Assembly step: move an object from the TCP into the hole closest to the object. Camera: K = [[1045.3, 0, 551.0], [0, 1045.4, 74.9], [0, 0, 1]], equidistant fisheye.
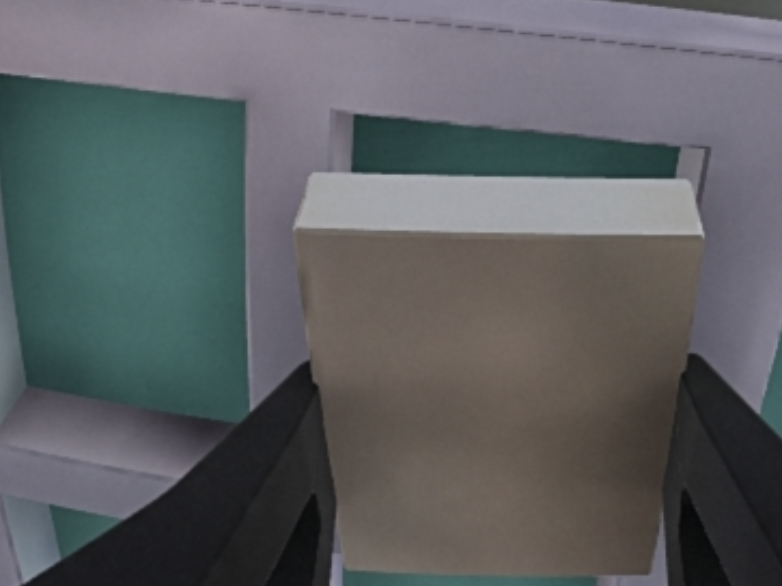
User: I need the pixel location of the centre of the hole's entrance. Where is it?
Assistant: (496, 348)

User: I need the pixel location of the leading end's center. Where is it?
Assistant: (498, 370)

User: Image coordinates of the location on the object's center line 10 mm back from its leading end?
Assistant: (497, 435)

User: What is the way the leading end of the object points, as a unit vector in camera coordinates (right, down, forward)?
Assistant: [-0.02, -0.46, 0.89]

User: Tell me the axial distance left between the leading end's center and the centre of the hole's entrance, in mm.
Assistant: 7.4

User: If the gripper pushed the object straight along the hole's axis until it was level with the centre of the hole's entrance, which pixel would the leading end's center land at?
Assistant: (500, 334)

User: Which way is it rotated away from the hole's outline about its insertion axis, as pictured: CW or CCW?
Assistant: CCW

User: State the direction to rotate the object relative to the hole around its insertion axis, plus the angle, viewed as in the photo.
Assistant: clockwise, 5°

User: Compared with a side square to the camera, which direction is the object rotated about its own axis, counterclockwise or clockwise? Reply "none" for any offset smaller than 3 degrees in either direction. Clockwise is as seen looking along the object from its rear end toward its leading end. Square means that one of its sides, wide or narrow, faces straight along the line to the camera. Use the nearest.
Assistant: none

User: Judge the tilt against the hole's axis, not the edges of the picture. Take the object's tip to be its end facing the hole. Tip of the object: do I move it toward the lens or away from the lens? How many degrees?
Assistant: Away from the lens, 9°

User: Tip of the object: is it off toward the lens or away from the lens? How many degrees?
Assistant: Toward the lens, 9°

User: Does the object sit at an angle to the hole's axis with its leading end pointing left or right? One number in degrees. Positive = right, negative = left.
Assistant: -1

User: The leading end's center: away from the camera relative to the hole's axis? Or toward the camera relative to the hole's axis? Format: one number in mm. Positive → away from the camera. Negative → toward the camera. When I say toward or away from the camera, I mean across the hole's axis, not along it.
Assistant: -2.0

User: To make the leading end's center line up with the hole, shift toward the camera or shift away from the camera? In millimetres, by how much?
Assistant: 2.0 mm away
